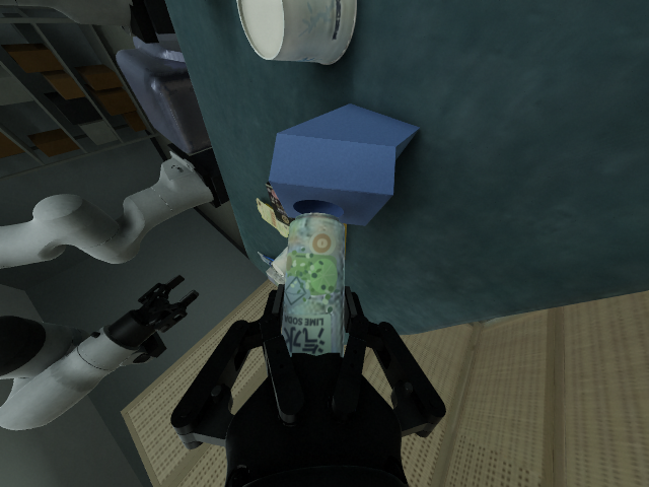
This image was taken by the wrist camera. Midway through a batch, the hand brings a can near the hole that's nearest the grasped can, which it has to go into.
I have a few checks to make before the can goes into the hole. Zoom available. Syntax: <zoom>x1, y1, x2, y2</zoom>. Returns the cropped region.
<zoom>150, 130, 440, 420</zoom>
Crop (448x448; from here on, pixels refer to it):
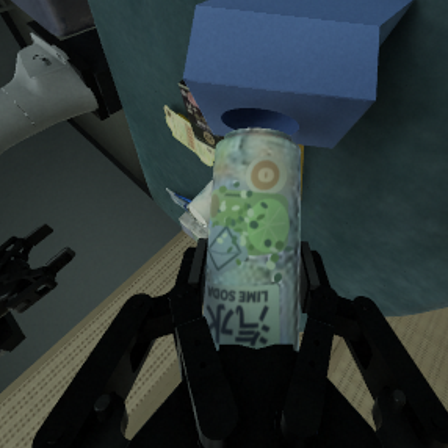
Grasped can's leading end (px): [258, 139]
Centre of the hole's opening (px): [260, 124]
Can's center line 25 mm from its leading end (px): [257, 176]
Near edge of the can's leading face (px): [260, 126]
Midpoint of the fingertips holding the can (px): [253, 254]
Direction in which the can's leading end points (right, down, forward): [0.03, -0.98, 0.21]
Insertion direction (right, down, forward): [0.11, -0.98, 0.17]
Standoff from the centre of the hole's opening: 16.5 mm
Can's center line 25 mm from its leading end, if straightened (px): [254, 176]
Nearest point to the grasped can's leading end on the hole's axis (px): [257, 146]
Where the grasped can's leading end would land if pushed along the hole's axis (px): [261, 115]
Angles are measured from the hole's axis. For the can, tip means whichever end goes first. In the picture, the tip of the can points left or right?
left
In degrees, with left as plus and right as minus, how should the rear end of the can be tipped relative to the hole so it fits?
+4°
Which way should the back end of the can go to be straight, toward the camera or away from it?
Away from the camera, by 2°.
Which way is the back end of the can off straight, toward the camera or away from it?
Toward the camera, by 2°.
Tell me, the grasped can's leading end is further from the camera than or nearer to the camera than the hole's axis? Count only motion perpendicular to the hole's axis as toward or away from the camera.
Nearer
